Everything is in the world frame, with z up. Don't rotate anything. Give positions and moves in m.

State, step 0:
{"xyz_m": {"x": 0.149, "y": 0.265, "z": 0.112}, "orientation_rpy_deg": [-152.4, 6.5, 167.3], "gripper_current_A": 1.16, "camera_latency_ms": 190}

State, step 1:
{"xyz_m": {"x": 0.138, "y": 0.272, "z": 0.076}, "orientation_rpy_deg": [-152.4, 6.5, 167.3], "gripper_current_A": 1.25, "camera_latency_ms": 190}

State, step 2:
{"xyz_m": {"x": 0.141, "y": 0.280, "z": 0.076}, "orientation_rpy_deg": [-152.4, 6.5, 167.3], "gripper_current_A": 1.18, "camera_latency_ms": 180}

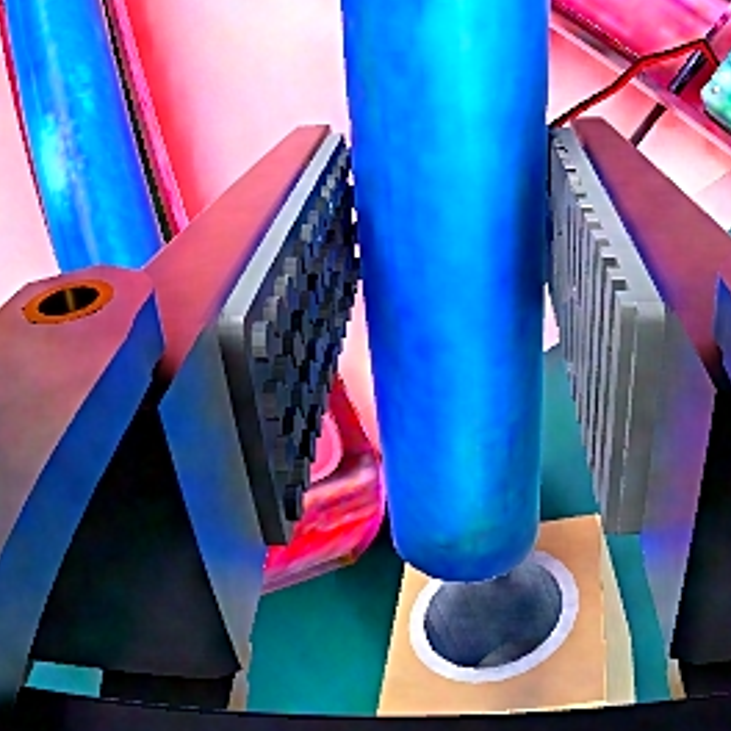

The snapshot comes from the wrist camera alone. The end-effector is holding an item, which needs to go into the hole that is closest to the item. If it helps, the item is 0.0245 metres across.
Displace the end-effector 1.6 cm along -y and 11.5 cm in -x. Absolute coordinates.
{"x": 0.026, "y": 0.264, "z": 0.076}
